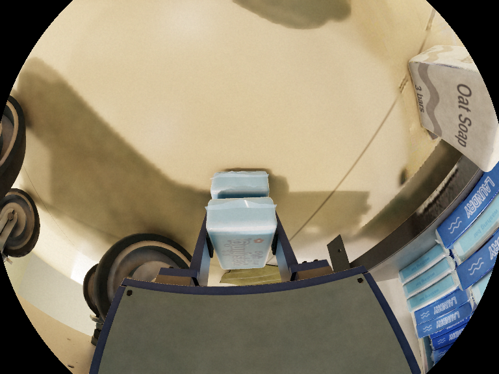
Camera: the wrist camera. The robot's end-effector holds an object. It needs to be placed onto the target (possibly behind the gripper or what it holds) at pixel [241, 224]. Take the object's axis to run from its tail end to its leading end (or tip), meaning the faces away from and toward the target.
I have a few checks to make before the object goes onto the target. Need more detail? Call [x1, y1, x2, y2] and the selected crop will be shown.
[160, 150, 290, 280]
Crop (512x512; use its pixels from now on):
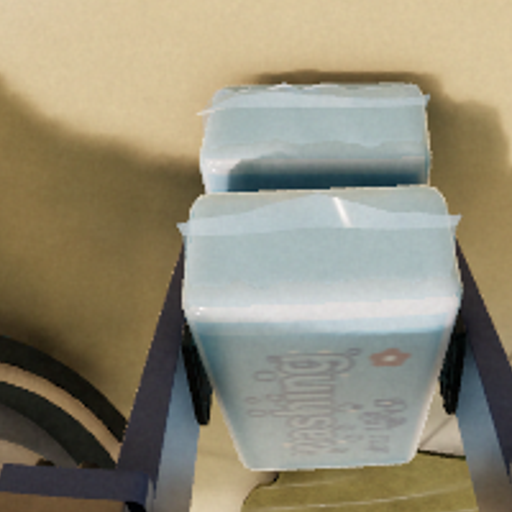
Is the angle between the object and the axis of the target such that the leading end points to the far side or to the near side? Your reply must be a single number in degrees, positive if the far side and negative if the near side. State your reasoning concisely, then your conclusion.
If it were straight, the object would be seen about 55° from end-on
It's seen about 59° from end-on
Its tail end leans 59 - 55 = 4° to the far side, so its leading end points to the near side
Answer: -4
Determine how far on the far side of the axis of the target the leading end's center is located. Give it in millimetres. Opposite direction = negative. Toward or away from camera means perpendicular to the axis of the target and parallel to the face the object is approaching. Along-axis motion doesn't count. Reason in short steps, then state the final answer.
Leading end at [321, 306], target at [322, 294]
Gap along the axis ≈ 5.8 mm
Pushed straight on, it lands at [321, 287]
Its miss has a component of 6.9 px to the near side
Scale that way ≈ 2.26 px/mm
Offset = 6.9 / 2.26 = 3.1 mm
Answer: -3.1
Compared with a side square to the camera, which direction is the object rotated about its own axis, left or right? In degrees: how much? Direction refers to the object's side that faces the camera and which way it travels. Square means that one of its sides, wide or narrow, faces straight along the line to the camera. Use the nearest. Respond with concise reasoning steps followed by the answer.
Across its leading end, its midline runs from [224, 309] to [417, 301]
Square to the camera, that would run from [225, 309] to [417, 301]
So it's rolled about 0°
Answer: 0°
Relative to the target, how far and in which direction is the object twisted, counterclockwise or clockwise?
It's twisted 2° clockwise.
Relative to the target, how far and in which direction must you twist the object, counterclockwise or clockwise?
Twist it 2° counterclockwise.
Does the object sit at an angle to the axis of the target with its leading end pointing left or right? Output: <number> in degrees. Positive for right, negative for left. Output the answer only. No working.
-4
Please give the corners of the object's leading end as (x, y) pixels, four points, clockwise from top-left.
[195, 188], [438, 179], [402, 378], [245, 385]
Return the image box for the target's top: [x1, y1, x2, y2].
[200, 162, 426, 380]
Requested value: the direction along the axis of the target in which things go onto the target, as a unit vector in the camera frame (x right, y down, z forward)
[0.00, -0.67, 0.74]
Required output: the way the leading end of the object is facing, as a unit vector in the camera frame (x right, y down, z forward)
[-0.07, -0.72, 0.69]
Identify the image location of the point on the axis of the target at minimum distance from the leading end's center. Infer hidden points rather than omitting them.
[322, 313]
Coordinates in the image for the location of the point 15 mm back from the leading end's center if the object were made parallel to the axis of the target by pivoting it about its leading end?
[319, 357]
